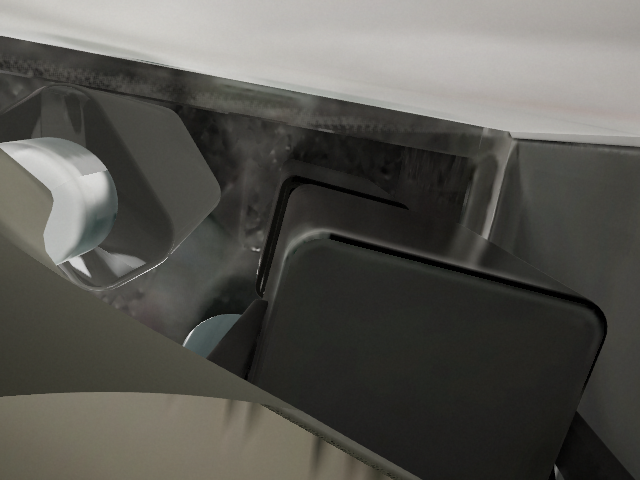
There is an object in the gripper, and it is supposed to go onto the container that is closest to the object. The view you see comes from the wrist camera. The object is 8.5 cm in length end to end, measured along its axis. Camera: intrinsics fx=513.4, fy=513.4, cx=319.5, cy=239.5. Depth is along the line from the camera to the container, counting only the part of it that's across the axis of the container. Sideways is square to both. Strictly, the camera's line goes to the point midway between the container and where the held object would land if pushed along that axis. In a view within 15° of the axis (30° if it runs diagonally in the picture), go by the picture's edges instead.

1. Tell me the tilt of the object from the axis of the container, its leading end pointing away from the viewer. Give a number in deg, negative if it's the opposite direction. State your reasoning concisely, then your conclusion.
Leading end at (360, 290)
50 mm back along its center line: (383, 346)
If it were straight, that would be at (386, 348)
The difference has a component of 2.4 px toward the viewer
At about 3.35 px/mm, that's 2.4 / 3.35 = 0.7 mm
Its rear end leans asin(0.7 / 50) = 1° that way, so its leading end points away from the viewer
Answer: 1
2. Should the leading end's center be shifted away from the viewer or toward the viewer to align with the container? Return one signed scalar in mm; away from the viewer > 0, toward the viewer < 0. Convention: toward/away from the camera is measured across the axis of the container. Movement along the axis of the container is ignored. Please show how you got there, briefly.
Leading end at (360, 290), container at (333, 257)
Gap along the axis ≈ 64.1 mm
Pushed straight on, it lands at (341, 248)
Its miss has a component of 5.1 px toward the viewer
Scale that way ≈ 1.97 px/mm
Offset = 5.1 / 1.97 = 2.6 mm
Answer: 2.6
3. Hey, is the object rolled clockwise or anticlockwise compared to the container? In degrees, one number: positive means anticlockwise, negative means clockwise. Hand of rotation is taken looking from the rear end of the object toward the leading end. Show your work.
Across its leading end, its midline runs from (270, 267) to (446, 311)
Matched to the container, that would run from (270, 266) to (446, 312)
So it's rolled about 1° anticlockwise
Answer: 1
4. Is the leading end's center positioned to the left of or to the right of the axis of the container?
right
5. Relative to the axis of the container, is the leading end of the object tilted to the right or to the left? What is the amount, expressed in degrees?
right, 1°
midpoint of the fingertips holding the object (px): (395, 351)
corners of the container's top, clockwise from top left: (290, 181), (410, 214), (374, 327), (258, 298)
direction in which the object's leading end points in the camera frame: [-0.05, -0.21, 0.98]
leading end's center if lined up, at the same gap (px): (349, 301)
